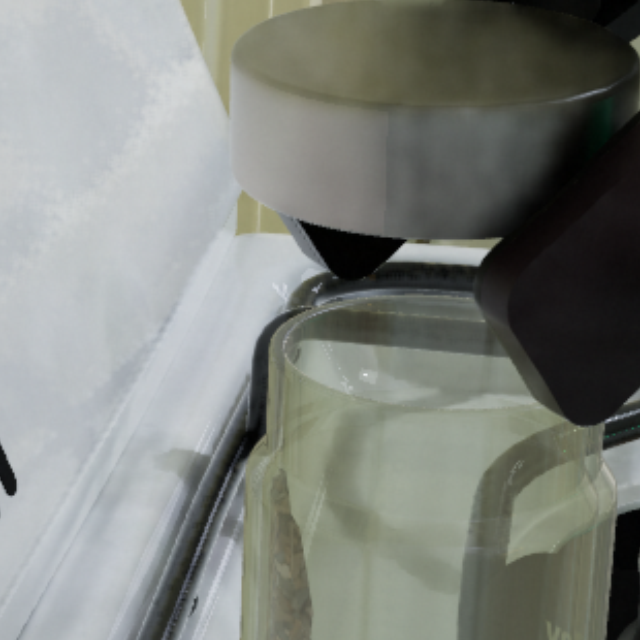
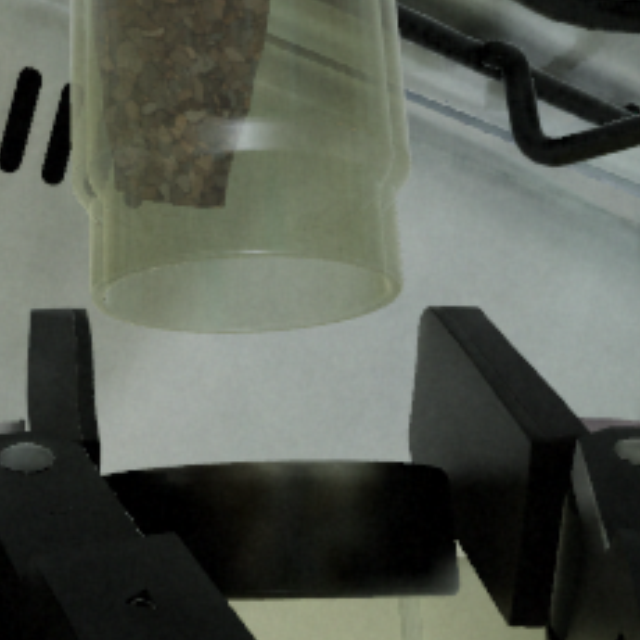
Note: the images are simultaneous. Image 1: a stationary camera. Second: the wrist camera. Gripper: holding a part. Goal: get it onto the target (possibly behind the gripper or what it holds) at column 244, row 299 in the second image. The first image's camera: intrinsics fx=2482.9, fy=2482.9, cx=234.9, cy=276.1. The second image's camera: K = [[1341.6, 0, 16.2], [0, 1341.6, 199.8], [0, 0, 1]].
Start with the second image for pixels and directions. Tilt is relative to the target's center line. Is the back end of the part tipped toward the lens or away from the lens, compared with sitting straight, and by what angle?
Away from the lens, 2°
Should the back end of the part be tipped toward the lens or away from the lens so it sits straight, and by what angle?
Toward the lens, 2°
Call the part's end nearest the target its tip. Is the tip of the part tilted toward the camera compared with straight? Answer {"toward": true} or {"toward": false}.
{"toward": true}
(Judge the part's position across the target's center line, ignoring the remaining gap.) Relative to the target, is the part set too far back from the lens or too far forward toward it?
Too far back from the lens, 3.1 mm.
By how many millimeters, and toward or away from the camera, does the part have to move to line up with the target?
3.1 mm toward the camera.
